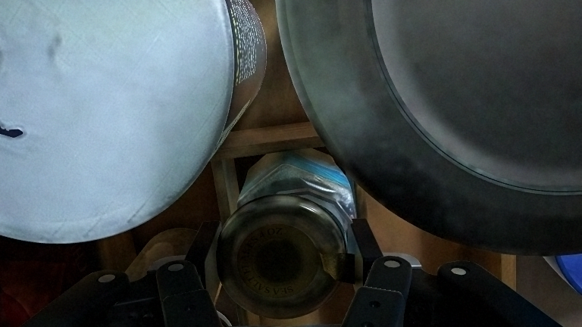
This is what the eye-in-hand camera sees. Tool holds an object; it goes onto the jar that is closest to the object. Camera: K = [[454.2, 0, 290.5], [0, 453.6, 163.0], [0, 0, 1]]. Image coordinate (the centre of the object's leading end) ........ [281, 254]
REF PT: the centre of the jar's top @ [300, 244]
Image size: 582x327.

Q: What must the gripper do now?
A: Shift the object 7.4 mm to the right and 2.8 mm toward the viewer. Then guide it straight on.
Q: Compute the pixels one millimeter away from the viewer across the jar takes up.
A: 2.4
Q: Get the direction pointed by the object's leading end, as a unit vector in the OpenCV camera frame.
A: [-0.01, -0.25, 0.97]
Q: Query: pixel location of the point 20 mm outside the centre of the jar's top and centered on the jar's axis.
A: [301, 269]
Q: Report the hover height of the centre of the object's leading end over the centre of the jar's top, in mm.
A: 3.0
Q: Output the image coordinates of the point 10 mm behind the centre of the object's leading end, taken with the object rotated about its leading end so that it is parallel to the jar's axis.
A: [280, 267]
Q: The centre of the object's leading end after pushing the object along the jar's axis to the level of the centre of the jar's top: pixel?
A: [281, 251]
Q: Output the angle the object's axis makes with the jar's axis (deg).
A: 0.6
